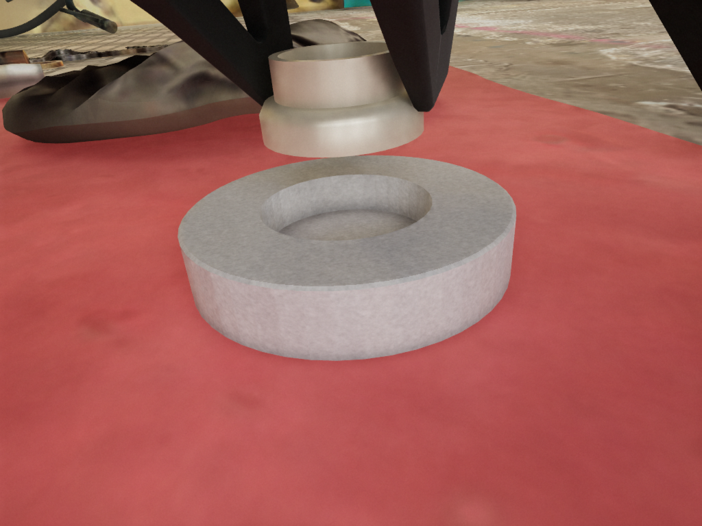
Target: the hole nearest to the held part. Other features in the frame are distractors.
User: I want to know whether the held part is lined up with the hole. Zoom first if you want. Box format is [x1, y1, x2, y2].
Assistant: [180, 0, 540, 360]
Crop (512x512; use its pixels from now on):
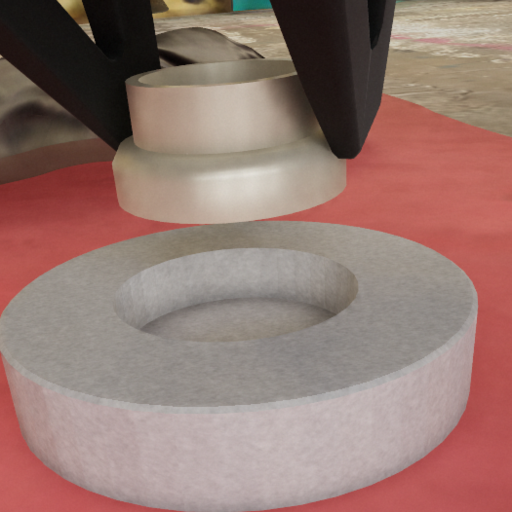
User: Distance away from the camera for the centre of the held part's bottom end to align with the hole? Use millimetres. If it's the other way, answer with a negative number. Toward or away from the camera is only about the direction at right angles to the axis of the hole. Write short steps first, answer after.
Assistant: Bottom at (232,187), hole at (235,288)
Gap along the axis ≈ 17.1 mm
Pushed straight in, it lands at (239,283)
Its miss has a component of 4.3 px away from the camera
Scale that way ≈ 2.08 px/mm
Offset = 4.3 / 2.08 = 2.1 mm
Answer: -2.1
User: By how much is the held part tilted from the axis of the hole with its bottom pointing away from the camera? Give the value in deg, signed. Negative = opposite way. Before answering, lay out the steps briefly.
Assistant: If it were straight, the held part would be seen about 76° from end-on
It's seen about 75° from end-on
Its rear end leans 76 - 75 = 1° toward the camera, so its bottom points away from the camera
Answer: 1
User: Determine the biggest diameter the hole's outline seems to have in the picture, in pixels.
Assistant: 246 px
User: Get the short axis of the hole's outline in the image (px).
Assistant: 92 px
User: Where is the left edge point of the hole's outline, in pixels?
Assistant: (113,297)
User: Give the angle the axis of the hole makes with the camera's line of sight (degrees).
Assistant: 68 deg
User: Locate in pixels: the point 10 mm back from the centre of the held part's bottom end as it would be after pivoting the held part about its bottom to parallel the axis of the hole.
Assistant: (227,125)
